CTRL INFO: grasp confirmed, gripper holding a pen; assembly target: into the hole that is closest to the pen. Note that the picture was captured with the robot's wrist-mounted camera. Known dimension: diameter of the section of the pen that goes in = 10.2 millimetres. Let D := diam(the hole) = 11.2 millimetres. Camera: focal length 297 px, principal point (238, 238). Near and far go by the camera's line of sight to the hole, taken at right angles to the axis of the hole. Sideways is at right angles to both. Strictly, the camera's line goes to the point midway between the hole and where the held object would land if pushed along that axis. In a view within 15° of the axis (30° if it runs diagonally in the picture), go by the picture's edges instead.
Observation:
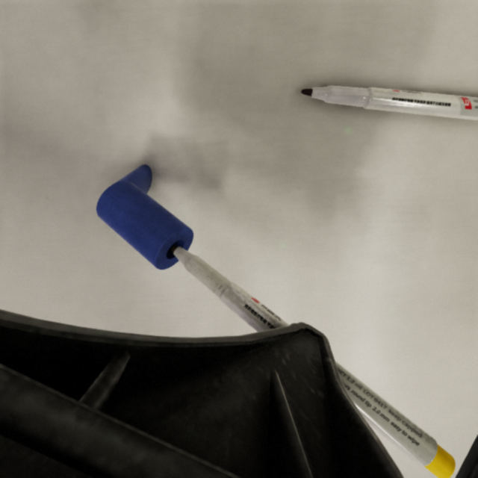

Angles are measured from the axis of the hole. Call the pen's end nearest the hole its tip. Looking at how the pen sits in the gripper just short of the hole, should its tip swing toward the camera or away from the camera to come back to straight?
Its tip should swing 5.0° away from the camera.
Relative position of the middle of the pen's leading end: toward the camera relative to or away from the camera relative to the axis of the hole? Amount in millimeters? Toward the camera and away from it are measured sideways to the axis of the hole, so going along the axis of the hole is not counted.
toward, 5.6 mm
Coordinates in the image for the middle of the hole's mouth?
(175, 249)
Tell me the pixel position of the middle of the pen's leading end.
(172, 247)
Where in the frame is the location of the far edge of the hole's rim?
(179, 252)
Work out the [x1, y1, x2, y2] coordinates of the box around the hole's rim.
[166, 239, 184, 259]
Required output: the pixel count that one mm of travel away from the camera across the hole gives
0.9
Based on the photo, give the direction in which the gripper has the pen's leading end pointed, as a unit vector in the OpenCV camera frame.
[-0.78, -0.58, 0.22]
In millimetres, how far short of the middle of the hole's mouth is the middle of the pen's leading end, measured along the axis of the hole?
1.0 mm
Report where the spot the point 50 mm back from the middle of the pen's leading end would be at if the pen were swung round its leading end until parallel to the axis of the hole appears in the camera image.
(259, 319)
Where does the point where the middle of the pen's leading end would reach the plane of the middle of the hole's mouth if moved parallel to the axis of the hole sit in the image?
(171, 246)
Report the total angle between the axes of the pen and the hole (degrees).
5.1 degrees
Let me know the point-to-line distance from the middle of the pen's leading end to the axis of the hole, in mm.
5.6 mm
